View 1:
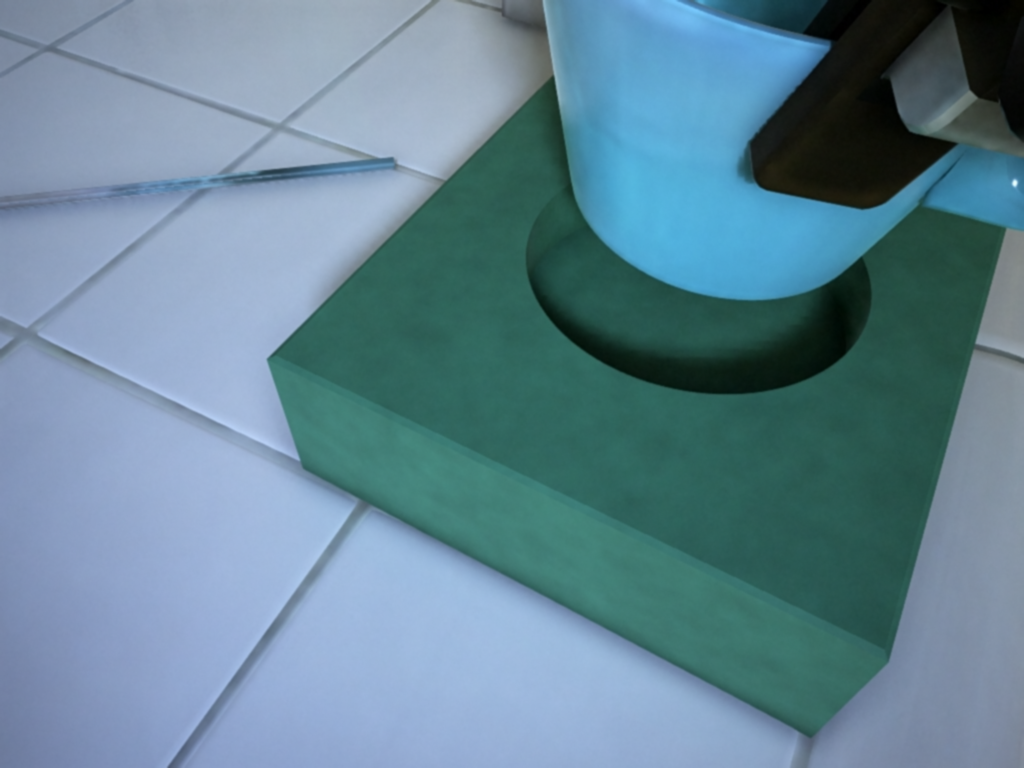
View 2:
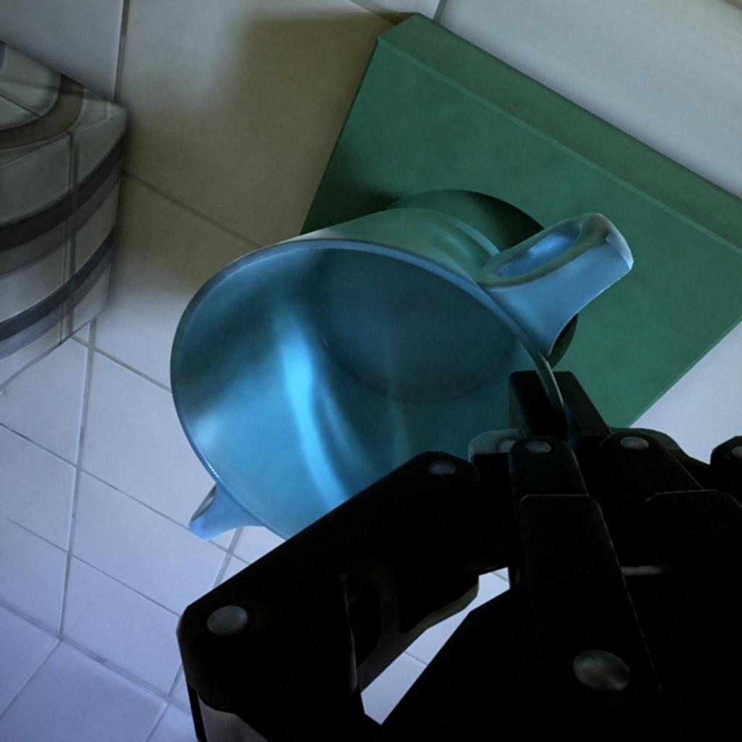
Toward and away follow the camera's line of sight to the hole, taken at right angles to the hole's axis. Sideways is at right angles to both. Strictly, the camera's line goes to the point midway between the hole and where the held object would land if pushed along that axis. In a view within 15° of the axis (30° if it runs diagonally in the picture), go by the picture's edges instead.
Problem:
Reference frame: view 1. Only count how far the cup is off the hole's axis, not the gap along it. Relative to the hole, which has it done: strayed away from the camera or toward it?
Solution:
away

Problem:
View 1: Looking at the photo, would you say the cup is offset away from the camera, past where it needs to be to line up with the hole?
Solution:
Yes

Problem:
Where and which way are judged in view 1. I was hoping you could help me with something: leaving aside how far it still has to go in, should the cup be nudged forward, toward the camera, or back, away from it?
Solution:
forward

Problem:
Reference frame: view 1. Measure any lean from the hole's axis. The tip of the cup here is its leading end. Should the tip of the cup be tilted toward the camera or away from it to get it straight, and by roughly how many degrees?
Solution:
Toward the camera, 3°

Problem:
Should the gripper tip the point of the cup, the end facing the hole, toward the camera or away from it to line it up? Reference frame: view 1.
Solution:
Toward the camera

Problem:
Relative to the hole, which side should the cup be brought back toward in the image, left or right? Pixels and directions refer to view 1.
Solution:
Left

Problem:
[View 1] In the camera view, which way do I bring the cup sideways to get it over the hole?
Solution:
To the left

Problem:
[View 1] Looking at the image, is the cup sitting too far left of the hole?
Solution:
No

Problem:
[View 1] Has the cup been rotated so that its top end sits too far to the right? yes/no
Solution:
yes

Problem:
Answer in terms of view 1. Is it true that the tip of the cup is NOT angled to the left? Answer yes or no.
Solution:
no

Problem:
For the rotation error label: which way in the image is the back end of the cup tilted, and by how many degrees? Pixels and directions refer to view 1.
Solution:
Right, 4°
